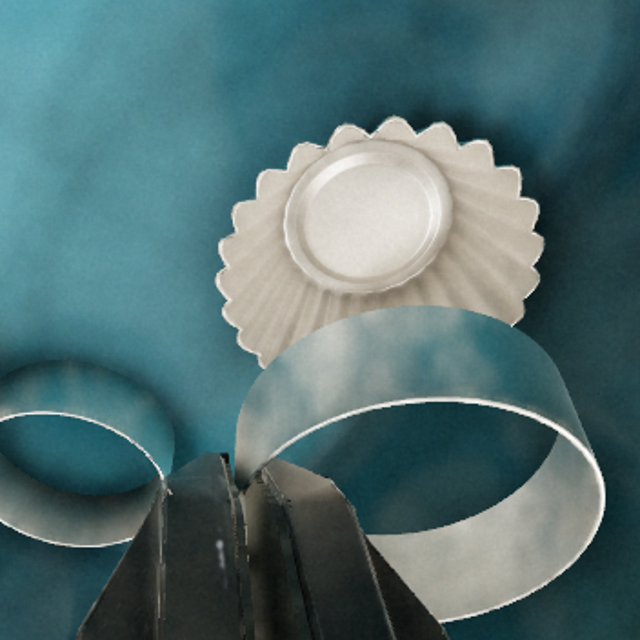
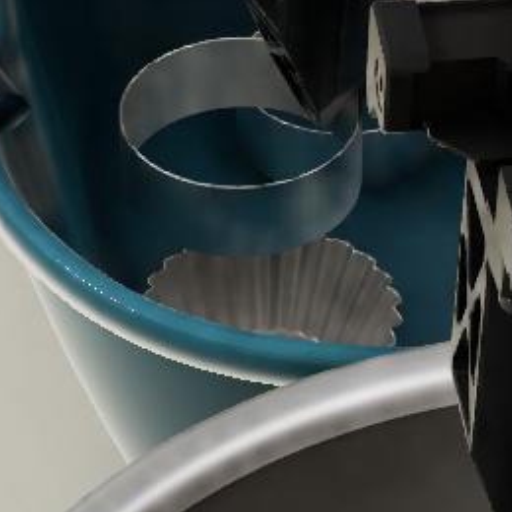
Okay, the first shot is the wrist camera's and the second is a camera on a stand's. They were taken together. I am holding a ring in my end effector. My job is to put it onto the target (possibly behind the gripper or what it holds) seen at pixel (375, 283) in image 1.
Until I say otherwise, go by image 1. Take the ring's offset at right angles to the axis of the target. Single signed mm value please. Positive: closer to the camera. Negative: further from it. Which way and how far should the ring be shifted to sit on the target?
7.4
